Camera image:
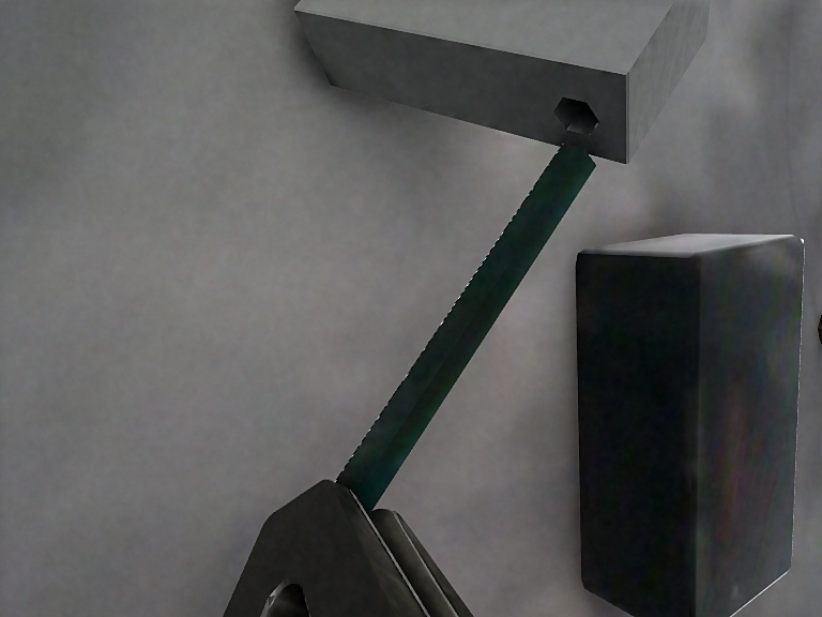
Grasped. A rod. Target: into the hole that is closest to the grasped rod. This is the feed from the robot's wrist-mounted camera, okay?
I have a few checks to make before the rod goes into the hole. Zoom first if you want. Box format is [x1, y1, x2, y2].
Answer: [410, 70, 680, 340]
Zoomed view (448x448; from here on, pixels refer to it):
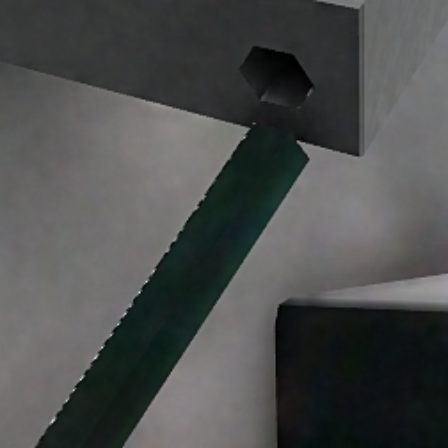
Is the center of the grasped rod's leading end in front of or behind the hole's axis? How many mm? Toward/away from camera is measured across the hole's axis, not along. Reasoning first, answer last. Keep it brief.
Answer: Leading end at [275, 148], hole at [275, 78]
Gap along the axis ≈ 2.9 mm
Pushed straight in, it lands at [288, 128]
Its miss has a component of 36.4 px away from the viewer
Scale that way ≈ 6.17 px/mm
Offset = 36.4 / 6.17 = 5.9 mm
=> behind, 5.9 mm
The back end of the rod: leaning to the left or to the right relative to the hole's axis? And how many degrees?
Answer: 0 degrees
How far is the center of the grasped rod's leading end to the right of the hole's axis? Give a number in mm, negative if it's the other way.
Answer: 4.0
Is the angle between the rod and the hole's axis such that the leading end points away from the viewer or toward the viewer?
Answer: toward
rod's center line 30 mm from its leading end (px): [128, 371]
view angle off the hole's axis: 52 degrees
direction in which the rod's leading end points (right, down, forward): [0.55, -0.80, 0.23]
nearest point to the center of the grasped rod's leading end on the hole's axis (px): [262, 98]
